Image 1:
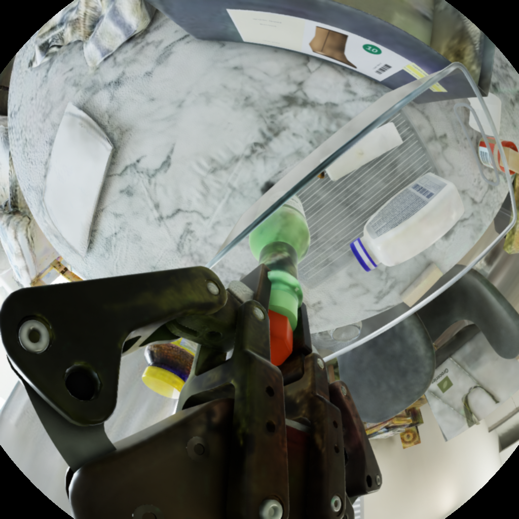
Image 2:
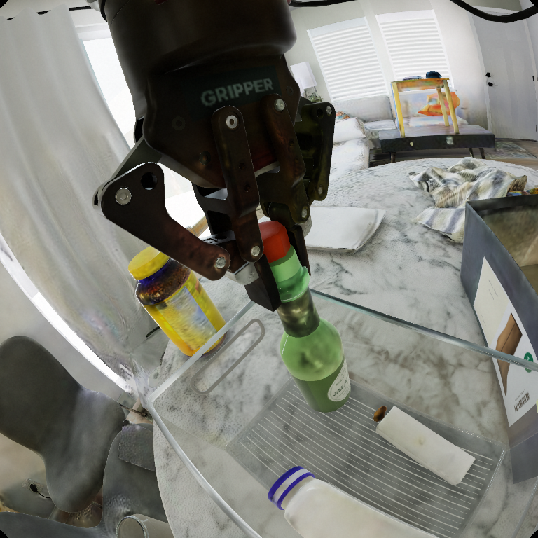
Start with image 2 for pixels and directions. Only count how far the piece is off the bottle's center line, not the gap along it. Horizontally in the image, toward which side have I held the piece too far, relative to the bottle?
The left.
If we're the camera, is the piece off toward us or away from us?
away from us
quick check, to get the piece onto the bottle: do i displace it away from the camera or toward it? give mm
toward the camera, 3 mm
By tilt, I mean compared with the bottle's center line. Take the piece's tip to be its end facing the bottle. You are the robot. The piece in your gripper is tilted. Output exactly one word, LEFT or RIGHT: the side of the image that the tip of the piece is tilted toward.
LEFT
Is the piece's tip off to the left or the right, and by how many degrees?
The left, 4°
